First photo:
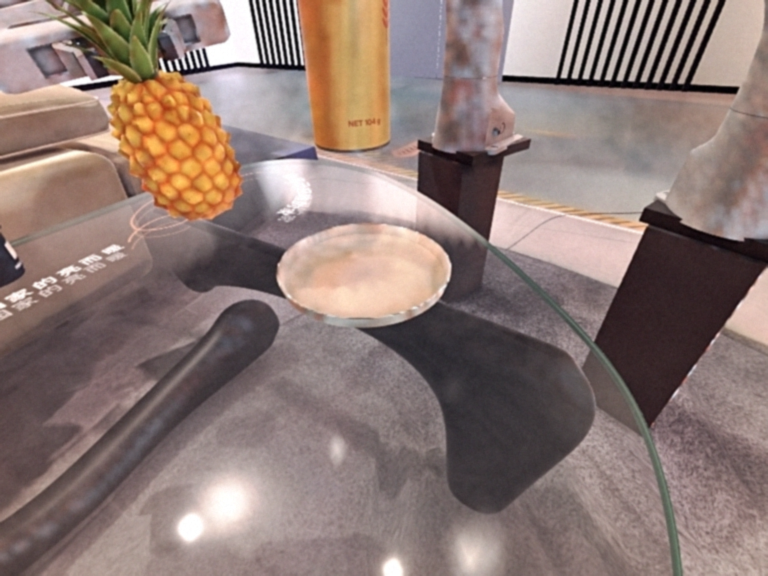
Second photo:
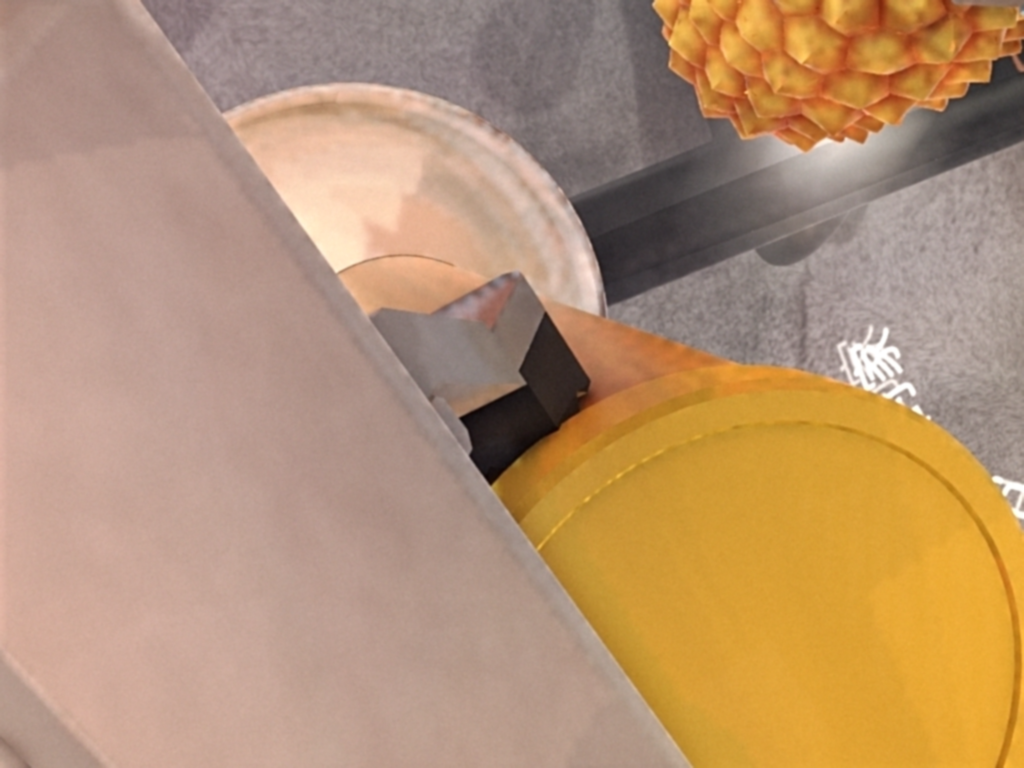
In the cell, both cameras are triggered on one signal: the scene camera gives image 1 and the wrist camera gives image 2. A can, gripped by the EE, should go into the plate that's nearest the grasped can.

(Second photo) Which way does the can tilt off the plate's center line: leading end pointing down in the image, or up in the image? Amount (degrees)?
0°
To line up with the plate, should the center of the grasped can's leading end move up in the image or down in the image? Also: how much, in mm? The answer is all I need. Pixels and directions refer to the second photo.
Down, 11 mm
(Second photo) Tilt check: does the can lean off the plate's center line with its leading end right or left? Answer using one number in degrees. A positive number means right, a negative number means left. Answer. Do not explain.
0
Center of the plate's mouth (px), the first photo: (363, 262)
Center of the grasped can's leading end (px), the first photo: (352, 142)
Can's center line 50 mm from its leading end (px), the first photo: (348, 79)
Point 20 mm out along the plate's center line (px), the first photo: (362, 247)
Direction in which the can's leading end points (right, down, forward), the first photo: [0.02, 0.81, 0.59]
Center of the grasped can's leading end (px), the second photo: (401, 383)
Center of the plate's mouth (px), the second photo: (360, 348)
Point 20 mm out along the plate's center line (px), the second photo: (368, 356)
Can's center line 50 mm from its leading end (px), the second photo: (441, 421)
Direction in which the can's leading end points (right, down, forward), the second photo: [-0.27, -0.17, 0.95]
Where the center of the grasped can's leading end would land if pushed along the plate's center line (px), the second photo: (336, 320)
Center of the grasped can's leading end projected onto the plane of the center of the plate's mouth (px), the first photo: (360, 269)
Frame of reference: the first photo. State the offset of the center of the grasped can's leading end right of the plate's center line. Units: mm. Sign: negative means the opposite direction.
-4
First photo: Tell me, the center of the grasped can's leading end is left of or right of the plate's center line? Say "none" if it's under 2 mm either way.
Left
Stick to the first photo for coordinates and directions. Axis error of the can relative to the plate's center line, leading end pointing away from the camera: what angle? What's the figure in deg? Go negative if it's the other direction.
0
